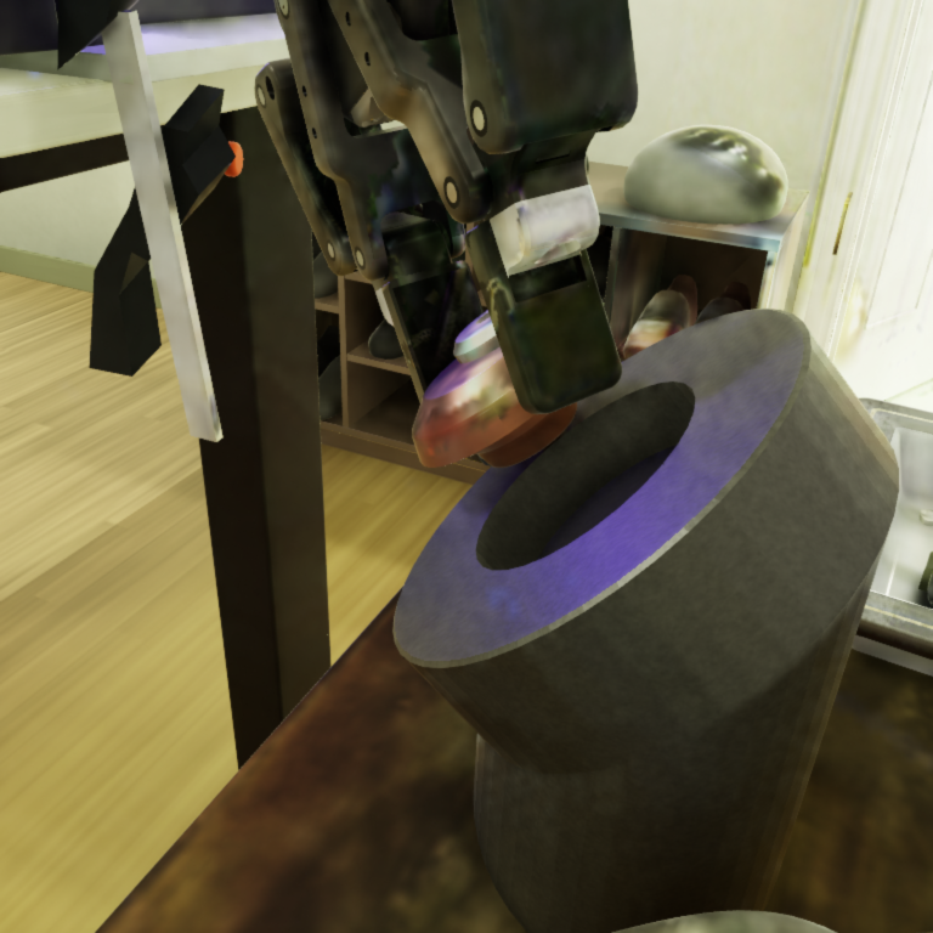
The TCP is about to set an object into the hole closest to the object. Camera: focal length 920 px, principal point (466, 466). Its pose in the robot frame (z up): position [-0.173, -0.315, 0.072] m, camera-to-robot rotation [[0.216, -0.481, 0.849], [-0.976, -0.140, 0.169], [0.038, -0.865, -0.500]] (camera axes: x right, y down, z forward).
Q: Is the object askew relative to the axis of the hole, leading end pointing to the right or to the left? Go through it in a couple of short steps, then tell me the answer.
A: Leading end at (535, 436)
20 mm back along its center line: (484, 366)
If it were straight, that would be at (478, 370)
The difference has a component of 6.2 px to the right
At about 4.54 px/mm, that's 6.2 / 4.54 = 1.4 mm
Its back end leans asin(1.4 / 20) = 4° that way, so its leading end points to the left
=> Left

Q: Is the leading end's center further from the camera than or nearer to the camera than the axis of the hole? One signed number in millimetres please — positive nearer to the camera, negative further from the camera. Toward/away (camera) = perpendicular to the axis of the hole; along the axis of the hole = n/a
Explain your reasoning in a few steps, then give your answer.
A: Leading end at (535, 436), hole at (579, 472)
Gap along the axis ≈ 2.2 mm
Pushed straight in, it lands at (541, 443)
Its miss has a component of 46.8 px further from the camera
Scale that way ≈ 1.44 px/mm
Offset = 46.8 / 1.44 = 32.5 mm
=> -32.5

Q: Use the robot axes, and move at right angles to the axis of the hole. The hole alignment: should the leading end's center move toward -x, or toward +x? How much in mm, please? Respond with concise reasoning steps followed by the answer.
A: Move to the right ≈ 2.3 mm, along [0.40, -0.67, 0.63]
Move further from the camera ≈ -32.5 mm, along [0.91, 0.29, -0.28]
x: 2.3 × 0.4 + -32.5 × 0.91 = -28.7 mm
=> 28.7 mm -x

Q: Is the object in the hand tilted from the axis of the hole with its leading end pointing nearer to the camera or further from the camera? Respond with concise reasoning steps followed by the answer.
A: If it were straight, the object would be seen about 74° from end-on
It's seen about 72° from end-on
Its back end leans 74 - 72 = 2° nearer to the camera, so its leading end points further from the camera
=> Further

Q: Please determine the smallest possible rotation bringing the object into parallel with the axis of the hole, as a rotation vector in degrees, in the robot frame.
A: [-4, 0, 0]

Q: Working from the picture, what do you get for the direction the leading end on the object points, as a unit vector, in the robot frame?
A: [0.00, -0.63, -0.78]

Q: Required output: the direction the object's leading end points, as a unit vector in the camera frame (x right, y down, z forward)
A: [0.58, 0.76, 0.29]
